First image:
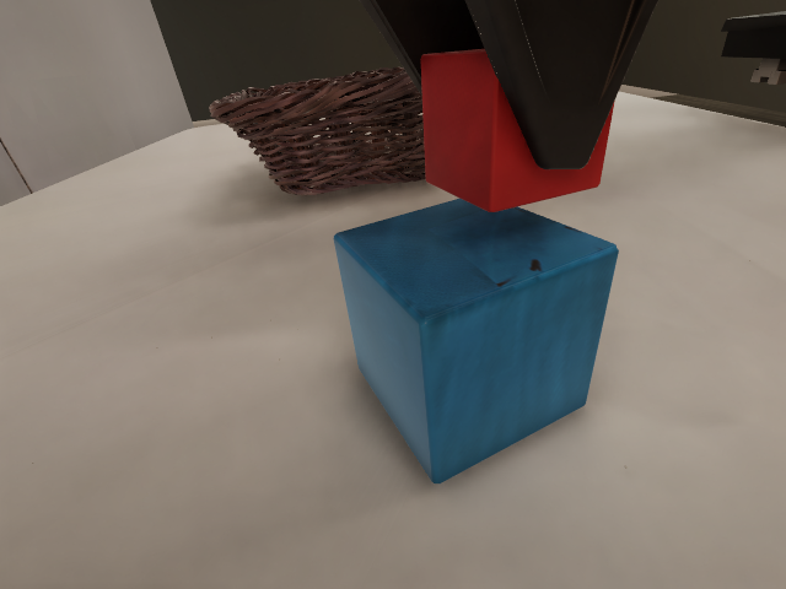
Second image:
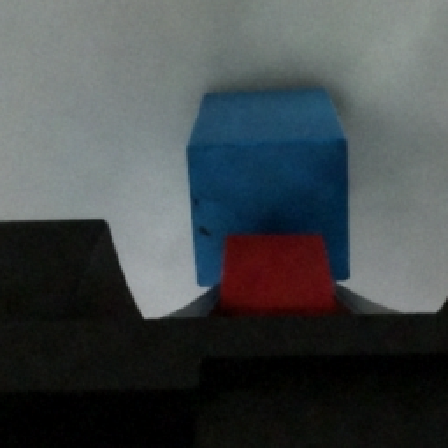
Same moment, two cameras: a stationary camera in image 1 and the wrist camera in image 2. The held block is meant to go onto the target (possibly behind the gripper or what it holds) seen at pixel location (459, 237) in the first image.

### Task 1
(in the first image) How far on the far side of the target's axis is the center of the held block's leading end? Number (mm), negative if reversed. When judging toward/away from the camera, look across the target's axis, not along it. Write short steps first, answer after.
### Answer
The first image: leading end at (506, 185), target at (459, 237)
The second image: leading end at (274, 277), target at (269, 216)
Let g be the gap along the axis, d the offset away from the first image's camera, and s the offset to the right in the first image
s ≈ 10.9 mm
In the first image it looks 12.2 mm out along the axis: 0.91 g + 0.42 d - 0.03 s = 12.2
In the second image it looks 0.6 mm across the axis (right is positive): 0.8 d - 0.59 s = 0.6
Solving: g = 9.7 mm, d = 8.8 mm
=> 8.8
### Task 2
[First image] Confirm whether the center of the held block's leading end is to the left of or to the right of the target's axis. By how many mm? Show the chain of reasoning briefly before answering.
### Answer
Leading end at (506, 185), target at (459, 237)
Gap along the axis ≈ 9.7 mm
Pushed straight on, it lands at (505, 222)
Its miss has a component of 45.2 px right
Scale that way ≈ 4.13 px/mm
Offset = 45.2 / 4.13 = 10.9 mm
=> Right, 10.9 mm
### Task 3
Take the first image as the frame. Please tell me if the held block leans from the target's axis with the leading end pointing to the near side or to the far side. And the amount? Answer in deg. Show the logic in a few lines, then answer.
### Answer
If it were straight, the held block would be seen about 72° from end-on
It's seen about 74° from end-on
Its back end leans 74 - 72 = 2° to the far side, so its leading end points to the near side
=> Near side, 2 degrees
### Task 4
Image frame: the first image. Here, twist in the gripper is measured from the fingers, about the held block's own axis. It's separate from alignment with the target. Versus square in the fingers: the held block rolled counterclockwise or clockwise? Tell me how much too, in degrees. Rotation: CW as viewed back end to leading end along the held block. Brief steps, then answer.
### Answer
Across its leading end, its midline runs from (453, 196) to (555, 174)
Square in the fingers, that would run from (453, 196) to (554, 174)
So it's rolled about 1° clockwise
=> Clockwise, 1 degree
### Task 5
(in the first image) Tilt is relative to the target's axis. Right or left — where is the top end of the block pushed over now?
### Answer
It is pushed over to the right.
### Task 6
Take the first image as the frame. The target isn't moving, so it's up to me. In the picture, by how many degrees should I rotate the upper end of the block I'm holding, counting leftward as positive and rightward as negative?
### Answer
2°
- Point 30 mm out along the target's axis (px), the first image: (456, 102)
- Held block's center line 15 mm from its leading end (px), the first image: (511, 118)
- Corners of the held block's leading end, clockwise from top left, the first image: (424, 182), (518, 163), (601, 187), (490, 214)
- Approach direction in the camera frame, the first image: [0.11, 0.84, 0.53]
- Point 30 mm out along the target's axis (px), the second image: (272, 282)
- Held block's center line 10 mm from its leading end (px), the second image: (275, 302)
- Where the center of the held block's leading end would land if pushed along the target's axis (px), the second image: (273, 256)
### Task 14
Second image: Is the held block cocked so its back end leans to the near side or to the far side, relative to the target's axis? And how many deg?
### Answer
Far side, 2 degrees
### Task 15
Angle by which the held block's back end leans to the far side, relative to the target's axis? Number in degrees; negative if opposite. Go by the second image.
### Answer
2
